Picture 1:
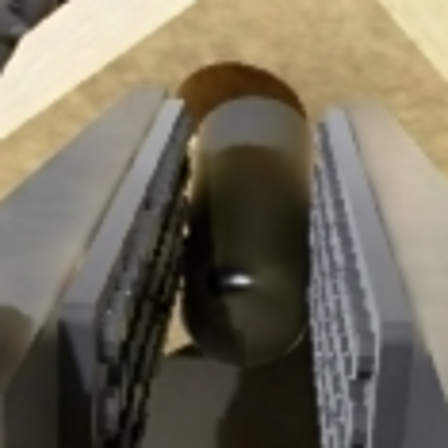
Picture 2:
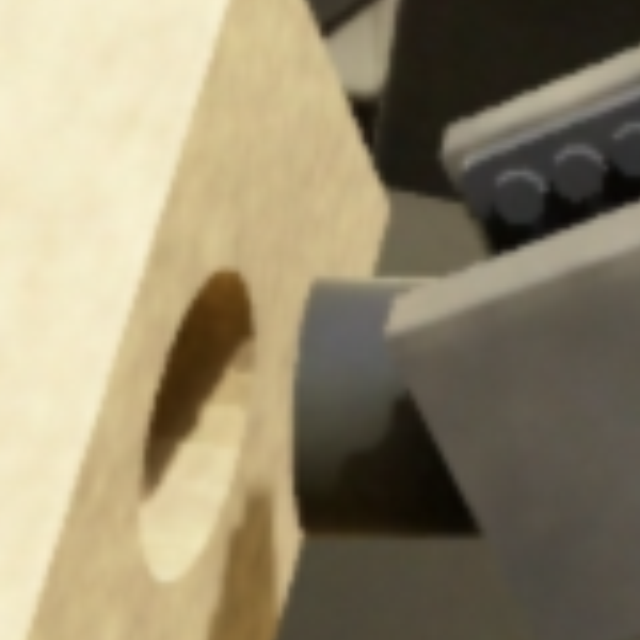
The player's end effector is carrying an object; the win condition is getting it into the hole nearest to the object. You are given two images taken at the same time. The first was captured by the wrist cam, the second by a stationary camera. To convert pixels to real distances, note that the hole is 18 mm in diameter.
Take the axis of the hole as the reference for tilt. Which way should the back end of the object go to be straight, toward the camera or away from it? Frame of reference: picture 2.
Toward the camera, by 5°.
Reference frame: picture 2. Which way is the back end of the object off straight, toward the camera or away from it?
Away from the camera, by 5°.
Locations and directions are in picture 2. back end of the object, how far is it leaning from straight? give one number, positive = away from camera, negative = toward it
+5°
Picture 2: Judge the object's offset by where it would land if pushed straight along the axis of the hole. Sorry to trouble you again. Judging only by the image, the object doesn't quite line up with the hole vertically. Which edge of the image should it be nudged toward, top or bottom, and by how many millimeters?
Bottom, 2.0 mm
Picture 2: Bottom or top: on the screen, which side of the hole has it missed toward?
top
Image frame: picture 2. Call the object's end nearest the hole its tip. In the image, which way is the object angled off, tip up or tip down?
Tip down
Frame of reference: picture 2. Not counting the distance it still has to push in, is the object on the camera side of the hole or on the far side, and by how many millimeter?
On the far side, 2.4 mm.
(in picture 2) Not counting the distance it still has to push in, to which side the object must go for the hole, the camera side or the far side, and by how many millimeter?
To the camera side, 2.4 mm.
